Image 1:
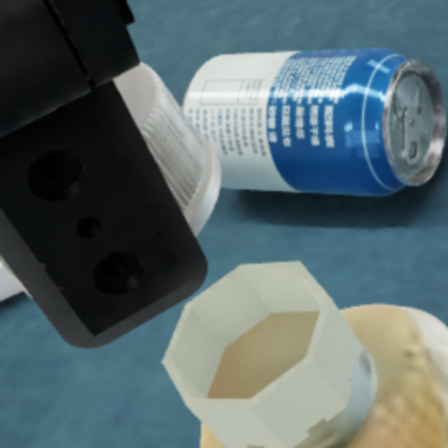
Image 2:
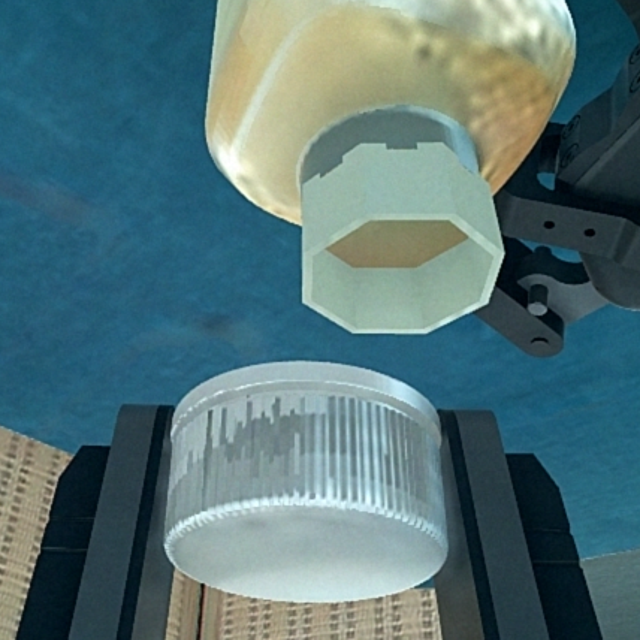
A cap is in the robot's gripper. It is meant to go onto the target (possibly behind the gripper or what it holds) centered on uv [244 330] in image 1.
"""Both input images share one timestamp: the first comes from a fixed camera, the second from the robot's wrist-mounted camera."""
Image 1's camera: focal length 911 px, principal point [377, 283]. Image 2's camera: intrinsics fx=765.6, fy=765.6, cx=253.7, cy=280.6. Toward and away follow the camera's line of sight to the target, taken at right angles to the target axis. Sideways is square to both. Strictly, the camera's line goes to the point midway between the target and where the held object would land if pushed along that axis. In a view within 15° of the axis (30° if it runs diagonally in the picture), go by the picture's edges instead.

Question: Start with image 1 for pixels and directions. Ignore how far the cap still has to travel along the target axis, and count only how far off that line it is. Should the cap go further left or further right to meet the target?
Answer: right
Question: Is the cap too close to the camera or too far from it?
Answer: Too far
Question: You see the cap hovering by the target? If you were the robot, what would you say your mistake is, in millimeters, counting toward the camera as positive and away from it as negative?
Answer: -14.4 mm
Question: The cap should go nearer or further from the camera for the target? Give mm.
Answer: Nearer, 14.4 mm.
